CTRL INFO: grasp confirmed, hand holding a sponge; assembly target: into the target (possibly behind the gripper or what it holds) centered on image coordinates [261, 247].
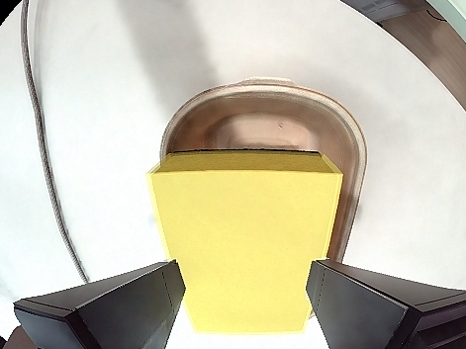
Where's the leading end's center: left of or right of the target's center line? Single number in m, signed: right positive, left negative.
-0.0082
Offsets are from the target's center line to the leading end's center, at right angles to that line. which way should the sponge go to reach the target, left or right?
right
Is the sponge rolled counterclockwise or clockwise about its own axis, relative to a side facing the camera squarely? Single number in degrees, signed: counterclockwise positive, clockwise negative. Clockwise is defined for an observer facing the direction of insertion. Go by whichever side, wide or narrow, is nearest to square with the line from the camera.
2.7
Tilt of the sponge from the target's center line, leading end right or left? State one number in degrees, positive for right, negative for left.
-0.2
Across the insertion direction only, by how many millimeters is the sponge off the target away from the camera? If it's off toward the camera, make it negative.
-11.8 mm
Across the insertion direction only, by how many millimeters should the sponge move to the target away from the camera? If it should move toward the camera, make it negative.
+11.8 mm
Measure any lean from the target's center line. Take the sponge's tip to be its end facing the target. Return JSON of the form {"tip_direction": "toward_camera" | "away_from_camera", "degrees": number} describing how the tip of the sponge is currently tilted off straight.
{"tip_direction": "toward_camera", "degrees": 2.1}
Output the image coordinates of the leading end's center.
(248, 238)
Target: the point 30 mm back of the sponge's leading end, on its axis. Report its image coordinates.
(246, 277)
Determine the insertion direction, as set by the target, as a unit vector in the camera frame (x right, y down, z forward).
[-0.04, -0.51, 0.86]
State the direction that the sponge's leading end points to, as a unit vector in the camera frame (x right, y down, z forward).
[-0.04, -0.54, 0.84]
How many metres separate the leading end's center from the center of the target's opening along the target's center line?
0.0076 m
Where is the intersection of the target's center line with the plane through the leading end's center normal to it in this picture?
(262, 254)
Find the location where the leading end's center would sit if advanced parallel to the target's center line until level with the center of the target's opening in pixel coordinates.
(248, 231)
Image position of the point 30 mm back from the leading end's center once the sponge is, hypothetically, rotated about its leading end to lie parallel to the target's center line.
(246, 275)
